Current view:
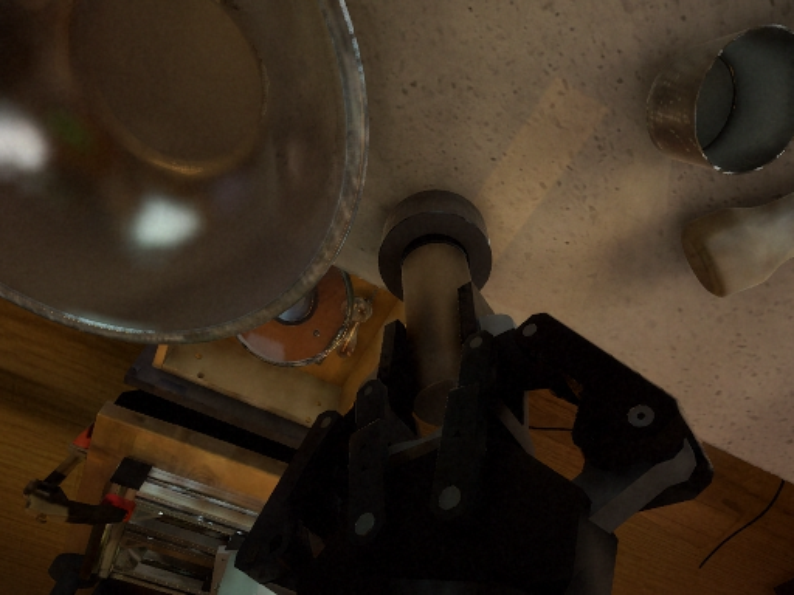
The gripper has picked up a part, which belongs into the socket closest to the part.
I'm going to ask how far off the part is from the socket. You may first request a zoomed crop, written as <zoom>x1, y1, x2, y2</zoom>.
<zoom>280, 180, 550, 450</zoom>
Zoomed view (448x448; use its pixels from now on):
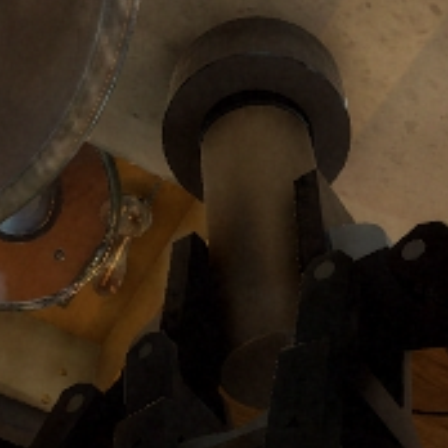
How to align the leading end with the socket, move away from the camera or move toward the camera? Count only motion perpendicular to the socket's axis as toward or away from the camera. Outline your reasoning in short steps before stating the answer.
Leading end at (254, 144), socket at (255, 140)
Gap along the axis ≈ 4.8 mm
Pushed straight in, it lands at (254, 136)
Its miss has a component of 4.5 px toward the camera
Scale that way ≈ 2.9 px/mm
Offset = 4.5 / 2.9 = 1.6 mm
=> away
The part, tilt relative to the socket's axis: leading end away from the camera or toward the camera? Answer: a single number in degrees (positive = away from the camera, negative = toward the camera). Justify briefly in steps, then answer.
If it were straight, the part would be seen about 30° from end-on
It's seen about 41° from end-on
Its back end leans 41 - 30 = 11° away from the camera, so its leading end points toward the camera
=> -11
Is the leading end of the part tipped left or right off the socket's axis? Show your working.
Leading end at (254, 144)
50 mm back along its center line: (276, 272)
If it were straight, that would be at (254, 246)
The difference has a component of 21.7 px right
At about 4.05 px/mm, that's 21.7 / 4.05 = 5.4 mm
Its back end leans asin(5.4 / 50) = 6° that way, so its leading end points left
=> left
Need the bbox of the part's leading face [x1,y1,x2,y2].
[199, 99, 310, 184]
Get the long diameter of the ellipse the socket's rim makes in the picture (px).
115
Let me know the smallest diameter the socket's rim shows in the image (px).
99
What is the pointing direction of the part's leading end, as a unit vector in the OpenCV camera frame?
[-0.05, -0.69, 0.72]
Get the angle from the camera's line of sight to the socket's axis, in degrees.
30
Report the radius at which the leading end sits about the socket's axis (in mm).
1.6
